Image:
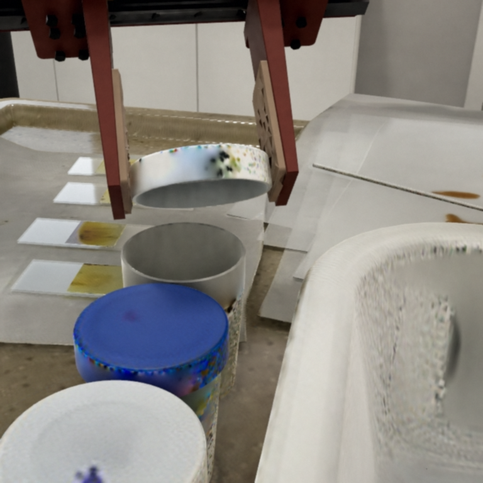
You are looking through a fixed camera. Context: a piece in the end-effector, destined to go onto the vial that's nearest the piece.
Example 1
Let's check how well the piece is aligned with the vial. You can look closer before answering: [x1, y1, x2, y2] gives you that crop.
[80, 40, 350, 310]
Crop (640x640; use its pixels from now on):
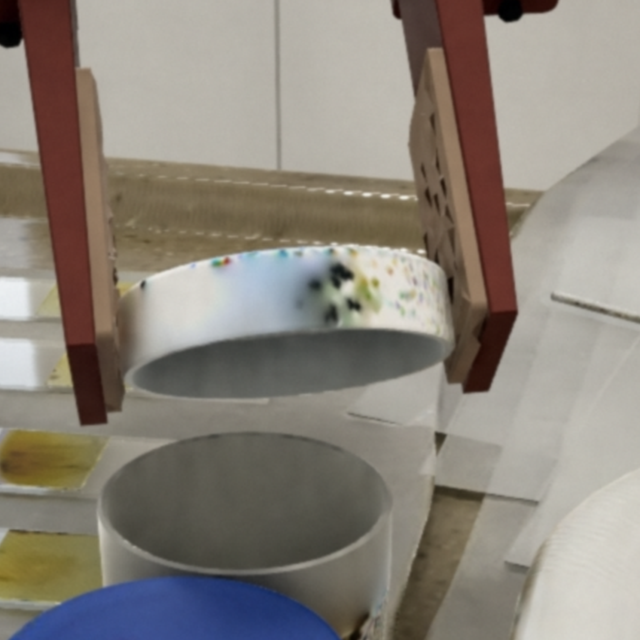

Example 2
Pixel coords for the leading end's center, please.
(289, 367)

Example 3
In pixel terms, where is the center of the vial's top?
(245, 495)

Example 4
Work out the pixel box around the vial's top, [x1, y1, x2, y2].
[97, 429, 393, 572]

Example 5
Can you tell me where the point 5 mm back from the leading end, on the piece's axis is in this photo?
(285, 328)

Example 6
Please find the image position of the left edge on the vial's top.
(96, 498)

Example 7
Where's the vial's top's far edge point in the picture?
(246, 429)

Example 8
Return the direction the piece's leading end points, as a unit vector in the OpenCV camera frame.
[0.10, 0.99, -0.13]

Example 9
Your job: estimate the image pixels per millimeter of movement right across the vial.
7.6

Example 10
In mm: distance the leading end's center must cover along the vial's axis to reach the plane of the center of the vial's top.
17.9 mm

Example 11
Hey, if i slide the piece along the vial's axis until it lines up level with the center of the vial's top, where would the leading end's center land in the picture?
(290, 489)

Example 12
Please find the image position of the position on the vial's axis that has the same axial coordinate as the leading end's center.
(242, 372)

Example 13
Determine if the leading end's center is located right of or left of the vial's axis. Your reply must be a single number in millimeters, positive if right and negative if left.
+6.0

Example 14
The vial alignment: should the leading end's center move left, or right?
left

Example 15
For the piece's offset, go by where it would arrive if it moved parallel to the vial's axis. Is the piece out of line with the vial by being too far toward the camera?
No

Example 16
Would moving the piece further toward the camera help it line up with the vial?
Yes

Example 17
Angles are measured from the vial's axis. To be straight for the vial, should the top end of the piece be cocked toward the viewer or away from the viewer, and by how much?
Toward the viewer, 36°

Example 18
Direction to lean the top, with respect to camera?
Toward the camera.

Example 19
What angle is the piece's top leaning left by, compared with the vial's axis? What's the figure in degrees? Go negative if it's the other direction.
+4

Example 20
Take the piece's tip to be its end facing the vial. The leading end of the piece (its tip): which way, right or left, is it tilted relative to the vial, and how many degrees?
Right, 4°
